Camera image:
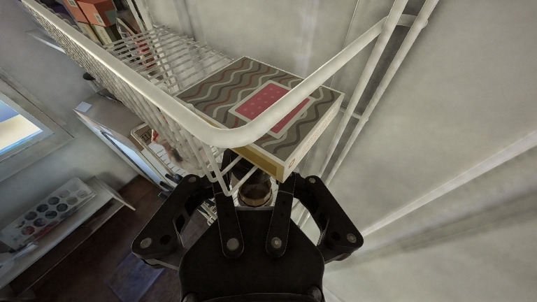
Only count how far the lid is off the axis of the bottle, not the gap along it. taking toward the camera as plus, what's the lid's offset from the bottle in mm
-5 mm
